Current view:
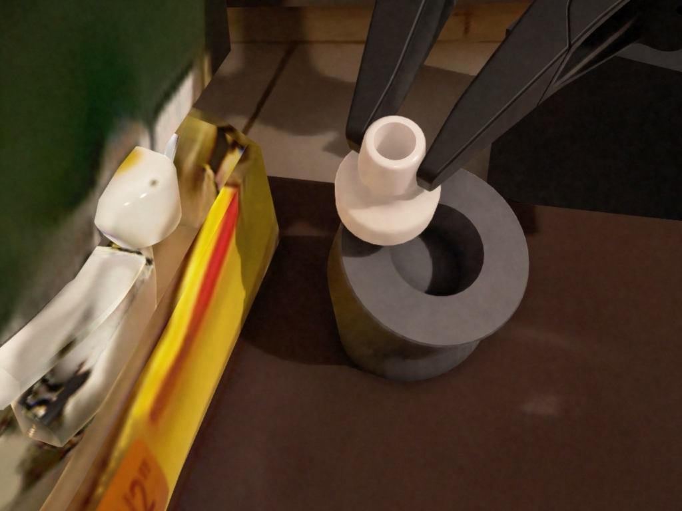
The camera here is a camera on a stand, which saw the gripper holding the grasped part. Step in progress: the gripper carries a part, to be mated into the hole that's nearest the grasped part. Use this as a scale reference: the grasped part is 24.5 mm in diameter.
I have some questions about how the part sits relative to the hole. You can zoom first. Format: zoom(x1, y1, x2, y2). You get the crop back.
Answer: zoom(210, 0, 570, 360)
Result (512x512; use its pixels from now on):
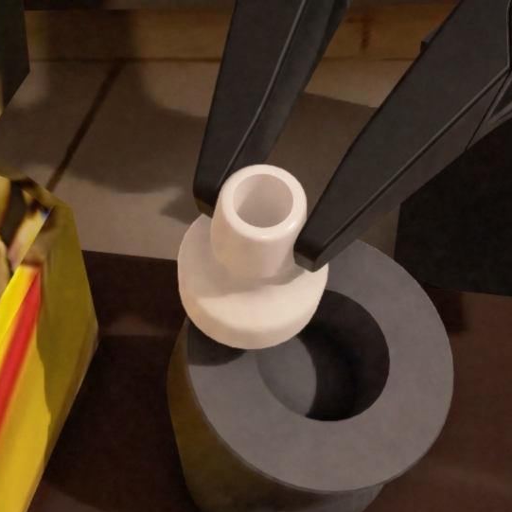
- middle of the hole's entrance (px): (322, 353)
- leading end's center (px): (249, 283)
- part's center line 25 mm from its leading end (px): (260, 212)
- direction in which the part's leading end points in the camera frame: [0.02, 0.30, 0.95]
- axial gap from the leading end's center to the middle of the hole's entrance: 10.2 mm
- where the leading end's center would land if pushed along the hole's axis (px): (237, 306)

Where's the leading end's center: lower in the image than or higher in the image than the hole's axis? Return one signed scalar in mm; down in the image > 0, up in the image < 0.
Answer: -8.4

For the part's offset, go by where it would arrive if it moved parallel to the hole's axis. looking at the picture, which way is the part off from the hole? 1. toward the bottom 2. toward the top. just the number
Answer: 2

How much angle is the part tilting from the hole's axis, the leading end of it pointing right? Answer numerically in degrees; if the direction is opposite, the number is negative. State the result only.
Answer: 10

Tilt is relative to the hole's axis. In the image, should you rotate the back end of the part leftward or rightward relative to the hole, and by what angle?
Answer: Rightward, 10°

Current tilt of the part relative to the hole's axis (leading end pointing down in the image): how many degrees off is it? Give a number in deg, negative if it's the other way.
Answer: -1
